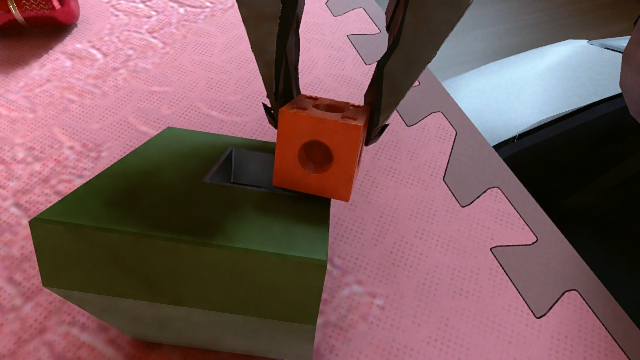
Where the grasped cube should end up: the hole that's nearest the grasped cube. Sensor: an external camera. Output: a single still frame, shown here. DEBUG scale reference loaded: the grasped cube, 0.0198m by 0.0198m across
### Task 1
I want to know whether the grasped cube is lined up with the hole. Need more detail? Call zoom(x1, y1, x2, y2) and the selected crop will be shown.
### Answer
zoom(160, 20, 500, 360)
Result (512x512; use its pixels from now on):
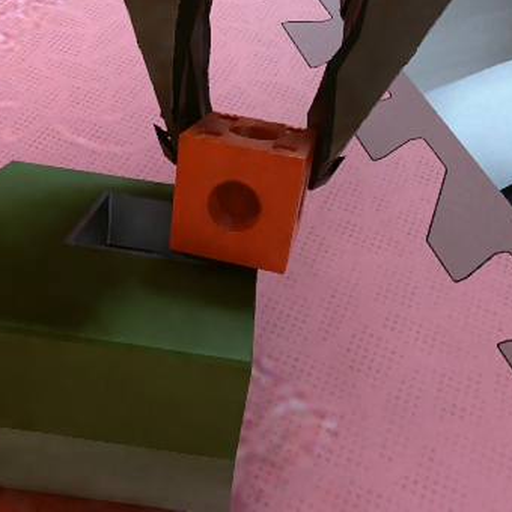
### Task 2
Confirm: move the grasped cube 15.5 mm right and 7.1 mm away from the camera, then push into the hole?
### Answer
Not yet. That move goes the wrong way. Turn the grasped cube 9.4° counterclockwise, as seen from its rear end. Move the grasped cube 15.5 mm left and 7.1 mm away from the camera. Then slide it straight in.
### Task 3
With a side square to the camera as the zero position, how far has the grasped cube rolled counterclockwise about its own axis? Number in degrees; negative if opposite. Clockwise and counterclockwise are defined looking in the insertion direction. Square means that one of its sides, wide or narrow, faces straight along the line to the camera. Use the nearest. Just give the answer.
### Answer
-9.1
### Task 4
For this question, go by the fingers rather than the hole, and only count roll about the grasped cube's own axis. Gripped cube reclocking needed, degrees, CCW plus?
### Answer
+9.7°
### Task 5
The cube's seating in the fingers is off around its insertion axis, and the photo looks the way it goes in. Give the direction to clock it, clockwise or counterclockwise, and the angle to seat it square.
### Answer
counterclockwise, 9.7°
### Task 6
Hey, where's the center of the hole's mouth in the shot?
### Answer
[155, 224]
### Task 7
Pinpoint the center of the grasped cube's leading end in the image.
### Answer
[238, 239]
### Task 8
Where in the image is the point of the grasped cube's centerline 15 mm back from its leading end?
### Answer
[250, 159]
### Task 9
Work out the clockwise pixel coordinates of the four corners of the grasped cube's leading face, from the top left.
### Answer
[201, 209], [299, 229], [284, 276], [168, 249]
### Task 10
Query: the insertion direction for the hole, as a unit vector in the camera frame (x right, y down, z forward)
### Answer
[-0.14, 0.90, 0.42]
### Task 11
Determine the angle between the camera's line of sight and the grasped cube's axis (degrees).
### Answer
64.9°
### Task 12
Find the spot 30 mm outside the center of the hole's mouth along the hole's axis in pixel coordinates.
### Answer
[169, 62]
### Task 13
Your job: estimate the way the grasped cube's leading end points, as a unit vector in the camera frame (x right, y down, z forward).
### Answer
[-0.13, 0.89, 0.43]
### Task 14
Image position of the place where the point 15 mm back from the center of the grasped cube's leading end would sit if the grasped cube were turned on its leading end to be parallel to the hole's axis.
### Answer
[250, 159]
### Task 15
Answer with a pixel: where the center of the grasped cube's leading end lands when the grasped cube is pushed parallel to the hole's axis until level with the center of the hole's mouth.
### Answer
[236, 250]
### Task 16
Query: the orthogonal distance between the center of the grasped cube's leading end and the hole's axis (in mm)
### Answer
17.1 mm
